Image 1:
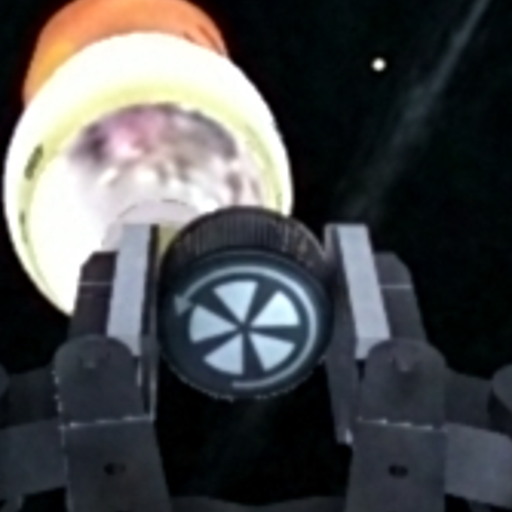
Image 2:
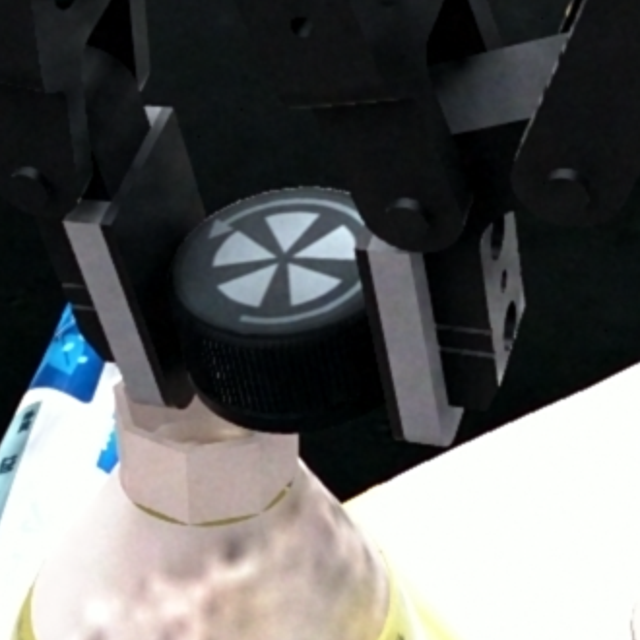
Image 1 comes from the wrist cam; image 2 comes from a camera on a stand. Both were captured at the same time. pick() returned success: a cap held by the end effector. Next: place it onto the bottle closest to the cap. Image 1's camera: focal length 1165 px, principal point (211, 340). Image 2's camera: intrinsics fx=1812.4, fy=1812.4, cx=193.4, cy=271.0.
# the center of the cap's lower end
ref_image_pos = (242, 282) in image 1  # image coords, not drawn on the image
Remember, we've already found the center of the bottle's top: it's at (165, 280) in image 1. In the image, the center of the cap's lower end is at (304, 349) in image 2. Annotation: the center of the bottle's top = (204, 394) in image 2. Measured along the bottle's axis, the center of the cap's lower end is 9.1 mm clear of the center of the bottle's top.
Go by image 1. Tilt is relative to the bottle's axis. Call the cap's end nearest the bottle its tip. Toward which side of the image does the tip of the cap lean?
Right
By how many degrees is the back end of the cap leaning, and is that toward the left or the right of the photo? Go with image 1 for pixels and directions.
8°, toward the left.
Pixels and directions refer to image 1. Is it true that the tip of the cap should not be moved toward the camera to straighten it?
Yes
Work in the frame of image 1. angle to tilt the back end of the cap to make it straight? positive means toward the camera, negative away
+8°
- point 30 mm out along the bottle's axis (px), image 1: (176, 342)
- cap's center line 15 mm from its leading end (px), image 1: (244, 325)
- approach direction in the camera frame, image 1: [-0.10, -0.39, 0.92]
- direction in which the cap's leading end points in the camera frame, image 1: [0.01, -0.54, 0.84]
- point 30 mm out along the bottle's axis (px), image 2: (196, 208)
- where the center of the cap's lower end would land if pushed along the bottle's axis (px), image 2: (304, 403)
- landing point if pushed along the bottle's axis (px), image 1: (236, 266)
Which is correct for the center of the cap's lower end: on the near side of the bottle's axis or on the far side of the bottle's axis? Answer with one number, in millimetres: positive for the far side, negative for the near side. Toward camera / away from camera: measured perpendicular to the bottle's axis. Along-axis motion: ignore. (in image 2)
-3
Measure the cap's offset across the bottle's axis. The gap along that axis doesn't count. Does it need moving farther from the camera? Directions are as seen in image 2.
Yes.
